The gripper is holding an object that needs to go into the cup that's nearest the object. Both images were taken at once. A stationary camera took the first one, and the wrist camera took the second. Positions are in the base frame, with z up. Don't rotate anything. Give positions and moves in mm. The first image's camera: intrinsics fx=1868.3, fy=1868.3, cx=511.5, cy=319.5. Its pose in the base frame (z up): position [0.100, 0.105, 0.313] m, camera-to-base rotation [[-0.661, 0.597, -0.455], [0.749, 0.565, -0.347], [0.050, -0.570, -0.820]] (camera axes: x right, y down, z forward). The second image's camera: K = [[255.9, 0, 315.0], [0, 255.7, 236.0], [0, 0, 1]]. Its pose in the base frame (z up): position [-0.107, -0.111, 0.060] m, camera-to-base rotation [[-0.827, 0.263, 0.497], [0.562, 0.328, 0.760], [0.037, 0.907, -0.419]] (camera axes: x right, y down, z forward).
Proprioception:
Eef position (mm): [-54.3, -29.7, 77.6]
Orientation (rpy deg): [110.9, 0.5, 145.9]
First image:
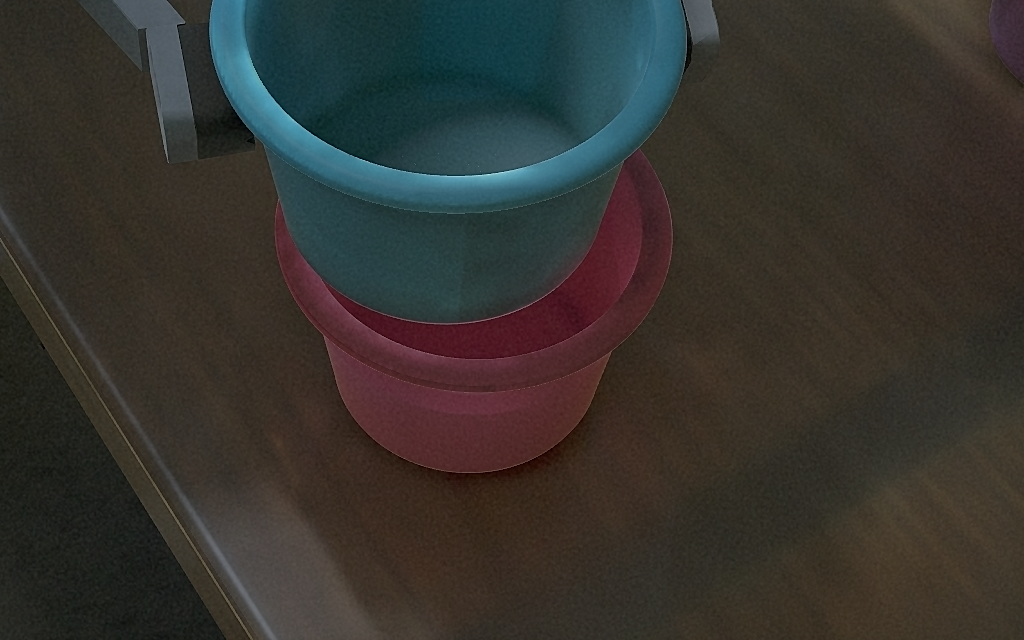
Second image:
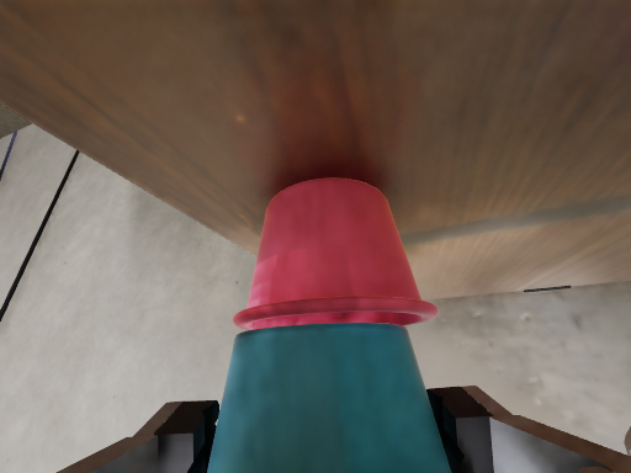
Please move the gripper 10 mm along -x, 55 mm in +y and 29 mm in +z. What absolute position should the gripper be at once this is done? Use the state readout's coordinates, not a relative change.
[-64.3, 25.3, 106.6]

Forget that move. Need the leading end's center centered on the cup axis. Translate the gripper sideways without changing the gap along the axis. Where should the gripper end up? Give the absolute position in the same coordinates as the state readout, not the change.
[-56.1, -23.6, 77.6]
